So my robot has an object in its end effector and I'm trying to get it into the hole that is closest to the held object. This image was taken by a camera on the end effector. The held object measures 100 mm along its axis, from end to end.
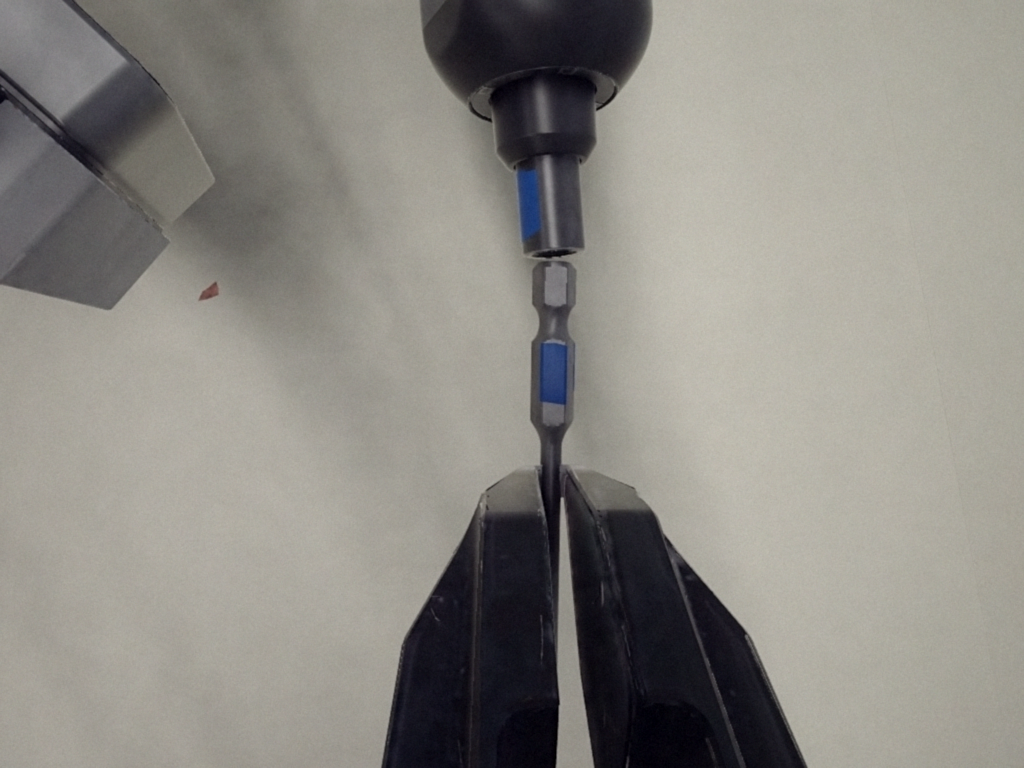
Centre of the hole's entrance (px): (554, 254)
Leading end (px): (554, 262)
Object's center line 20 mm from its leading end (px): (552, 387)
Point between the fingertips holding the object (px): (549, 477)
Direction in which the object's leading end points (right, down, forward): [0.01, -1.00, -0.07]
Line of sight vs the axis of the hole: 82.5°
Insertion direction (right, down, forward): [-0.08, -0.99, -0.06]
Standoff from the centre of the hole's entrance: 2 mm
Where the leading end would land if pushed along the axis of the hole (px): (553, 252)

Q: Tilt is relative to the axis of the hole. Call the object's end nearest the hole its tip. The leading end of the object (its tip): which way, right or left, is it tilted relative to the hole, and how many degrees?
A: Right, 5.3°

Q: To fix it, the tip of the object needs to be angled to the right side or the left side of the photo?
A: It needs to be angled to the left side.
